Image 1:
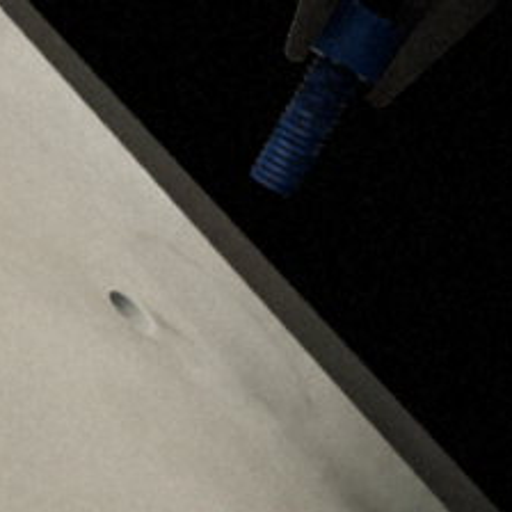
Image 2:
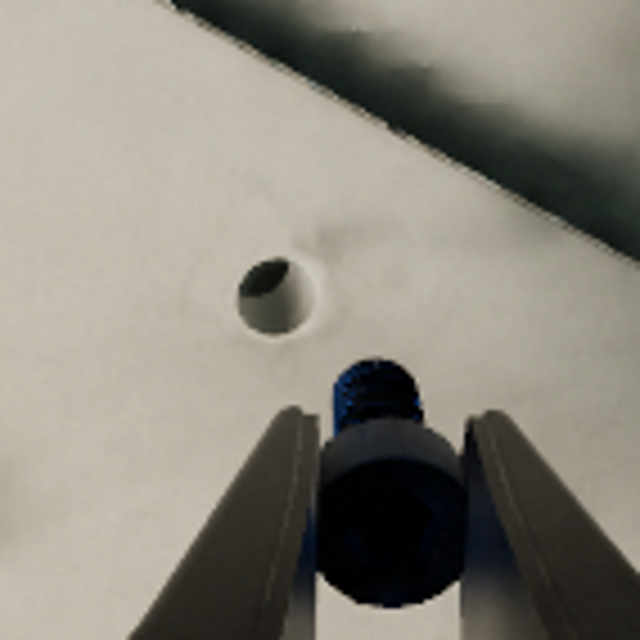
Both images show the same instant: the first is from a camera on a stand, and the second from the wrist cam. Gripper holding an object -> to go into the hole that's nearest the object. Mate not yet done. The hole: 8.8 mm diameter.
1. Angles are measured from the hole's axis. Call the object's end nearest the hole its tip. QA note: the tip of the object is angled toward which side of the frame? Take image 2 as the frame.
Right
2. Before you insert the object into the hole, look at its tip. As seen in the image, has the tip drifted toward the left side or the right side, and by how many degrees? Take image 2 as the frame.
The right side, 13 degrees
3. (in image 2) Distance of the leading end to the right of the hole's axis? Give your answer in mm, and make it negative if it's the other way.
3
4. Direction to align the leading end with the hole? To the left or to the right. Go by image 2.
Left
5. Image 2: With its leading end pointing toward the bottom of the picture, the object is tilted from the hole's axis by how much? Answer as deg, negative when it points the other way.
3
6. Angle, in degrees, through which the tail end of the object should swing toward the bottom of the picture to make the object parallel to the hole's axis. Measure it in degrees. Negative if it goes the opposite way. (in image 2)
3
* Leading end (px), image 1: [271, 185]
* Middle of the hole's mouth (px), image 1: [131, 310]
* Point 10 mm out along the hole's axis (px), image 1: [171, 267]
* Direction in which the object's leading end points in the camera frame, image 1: [-0.48, 0.81, 0.33]
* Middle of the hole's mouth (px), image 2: [277, 297]
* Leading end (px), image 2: [374, 396]
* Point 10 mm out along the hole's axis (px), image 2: [297, 328]
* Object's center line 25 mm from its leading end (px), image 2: [391, 518]
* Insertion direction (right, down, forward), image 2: [-0.35, -0.22, 0.91]
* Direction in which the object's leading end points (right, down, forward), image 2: [-0.13, -0.19, 0.97]
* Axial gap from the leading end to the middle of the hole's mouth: 30 mm
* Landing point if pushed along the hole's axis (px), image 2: [300, 293]
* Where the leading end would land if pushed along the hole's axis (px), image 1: [143, 320]
